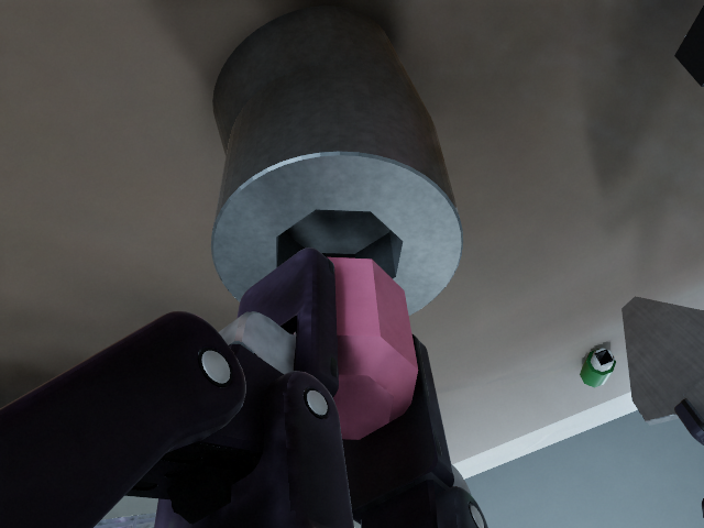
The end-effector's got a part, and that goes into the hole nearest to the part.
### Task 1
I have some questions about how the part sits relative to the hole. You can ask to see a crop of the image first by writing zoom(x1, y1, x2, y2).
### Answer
zoom(150, 40, 560, 450)
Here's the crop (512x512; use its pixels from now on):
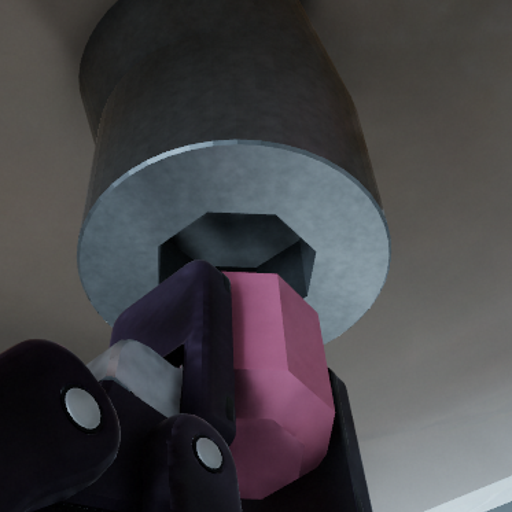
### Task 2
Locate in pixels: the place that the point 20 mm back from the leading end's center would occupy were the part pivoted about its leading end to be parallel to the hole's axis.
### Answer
(242, 425)
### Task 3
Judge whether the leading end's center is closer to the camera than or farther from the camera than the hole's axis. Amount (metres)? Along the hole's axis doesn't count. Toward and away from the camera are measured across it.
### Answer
0.0032 m closer
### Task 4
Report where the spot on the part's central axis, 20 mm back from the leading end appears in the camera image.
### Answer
(240, 412)
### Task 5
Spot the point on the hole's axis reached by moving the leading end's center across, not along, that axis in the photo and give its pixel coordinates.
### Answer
(238, 344)
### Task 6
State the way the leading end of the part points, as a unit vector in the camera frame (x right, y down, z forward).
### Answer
[-0.04, -0.58, 0.81]
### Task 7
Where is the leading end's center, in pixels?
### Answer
(238, 333)
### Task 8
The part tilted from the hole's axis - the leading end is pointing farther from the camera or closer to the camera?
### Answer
Farther
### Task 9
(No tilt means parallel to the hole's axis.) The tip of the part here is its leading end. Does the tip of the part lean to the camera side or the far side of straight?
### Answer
It leans to the far side, by 10°.
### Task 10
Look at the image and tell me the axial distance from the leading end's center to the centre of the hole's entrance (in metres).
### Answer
0.0193
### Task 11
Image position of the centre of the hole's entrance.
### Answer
(235, 272)
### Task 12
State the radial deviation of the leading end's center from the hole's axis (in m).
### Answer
0.0032
